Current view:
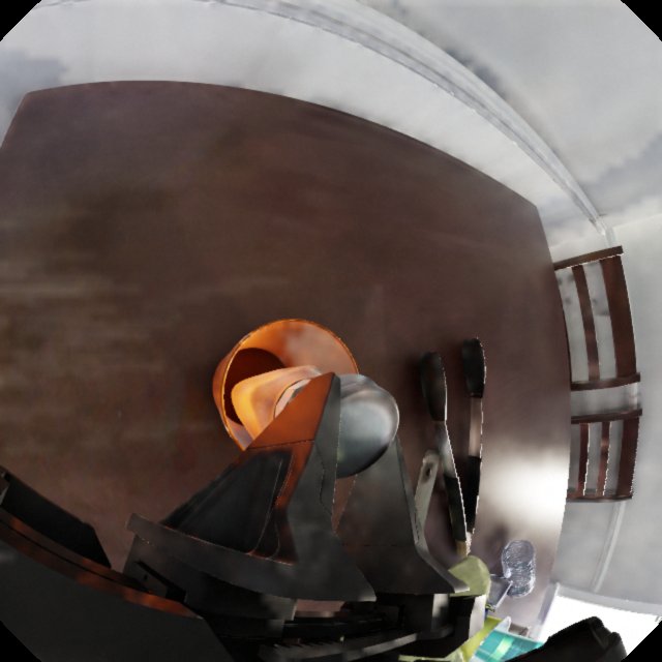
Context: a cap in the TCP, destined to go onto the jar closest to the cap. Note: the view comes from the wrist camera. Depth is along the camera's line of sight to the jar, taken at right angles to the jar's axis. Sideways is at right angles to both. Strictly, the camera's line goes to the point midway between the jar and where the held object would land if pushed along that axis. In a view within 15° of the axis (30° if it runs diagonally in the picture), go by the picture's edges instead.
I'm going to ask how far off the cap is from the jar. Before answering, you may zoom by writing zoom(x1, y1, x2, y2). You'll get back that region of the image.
zoom(210, 290, 400, 480)
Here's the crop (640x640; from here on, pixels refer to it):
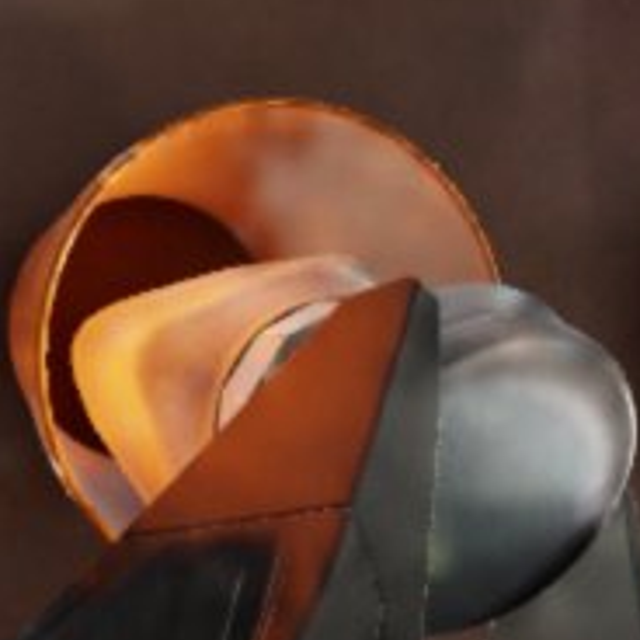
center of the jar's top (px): [371, 440]
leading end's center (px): [437, 441]
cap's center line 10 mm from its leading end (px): [479, 484]
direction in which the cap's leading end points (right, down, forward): [-0.45, -0.26, 0.85]
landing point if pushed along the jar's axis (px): [395, 430]
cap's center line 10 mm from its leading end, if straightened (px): [484, 452]
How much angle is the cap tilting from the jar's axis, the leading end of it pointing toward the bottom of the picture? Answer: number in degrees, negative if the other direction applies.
-22
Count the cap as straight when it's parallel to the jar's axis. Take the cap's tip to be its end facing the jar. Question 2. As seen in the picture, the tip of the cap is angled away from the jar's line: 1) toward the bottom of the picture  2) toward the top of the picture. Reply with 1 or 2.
2
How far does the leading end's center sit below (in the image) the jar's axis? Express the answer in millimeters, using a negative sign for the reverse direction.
-2.0
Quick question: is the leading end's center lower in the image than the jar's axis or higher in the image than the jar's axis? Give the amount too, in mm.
higher, 2.0 mm
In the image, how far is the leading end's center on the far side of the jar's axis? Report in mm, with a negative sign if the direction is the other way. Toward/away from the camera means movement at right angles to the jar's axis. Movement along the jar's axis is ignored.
3.1
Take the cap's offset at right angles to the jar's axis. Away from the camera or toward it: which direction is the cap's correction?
Toward the camera.
